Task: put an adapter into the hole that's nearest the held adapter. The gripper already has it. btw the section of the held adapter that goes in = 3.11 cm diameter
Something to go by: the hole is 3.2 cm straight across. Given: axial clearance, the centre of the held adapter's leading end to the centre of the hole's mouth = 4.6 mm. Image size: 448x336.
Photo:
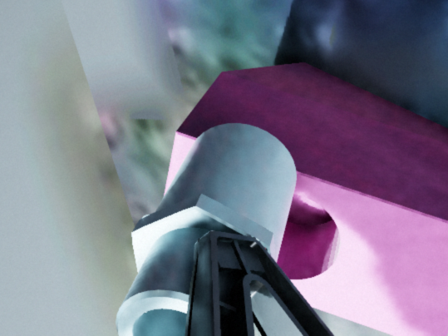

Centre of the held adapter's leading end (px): (241, 170)
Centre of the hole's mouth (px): (287, 237)
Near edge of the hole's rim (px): (304, 197)
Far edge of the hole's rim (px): (271, 274)
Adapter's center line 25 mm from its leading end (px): (219, 226)
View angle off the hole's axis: 38°
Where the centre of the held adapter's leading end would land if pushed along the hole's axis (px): (245, 162)
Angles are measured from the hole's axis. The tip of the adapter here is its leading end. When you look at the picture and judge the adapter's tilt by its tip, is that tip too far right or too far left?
The tip is too far left.
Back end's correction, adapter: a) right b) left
b
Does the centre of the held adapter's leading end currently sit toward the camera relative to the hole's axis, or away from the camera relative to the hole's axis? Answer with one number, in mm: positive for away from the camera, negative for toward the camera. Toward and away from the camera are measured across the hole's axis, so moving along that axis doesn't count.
-19.5
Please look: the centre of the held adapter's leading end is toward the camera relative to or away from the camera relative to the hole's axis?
Toward
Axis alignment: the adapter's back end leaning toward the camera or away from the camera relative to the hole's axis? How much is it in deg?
2° away
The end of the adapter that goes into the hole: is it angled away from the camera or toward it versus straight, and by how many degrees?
Toward the camera, 2°
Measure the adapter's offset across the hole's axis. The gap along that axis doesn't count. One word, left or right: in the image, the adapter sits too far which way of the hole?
left
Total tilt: 3°
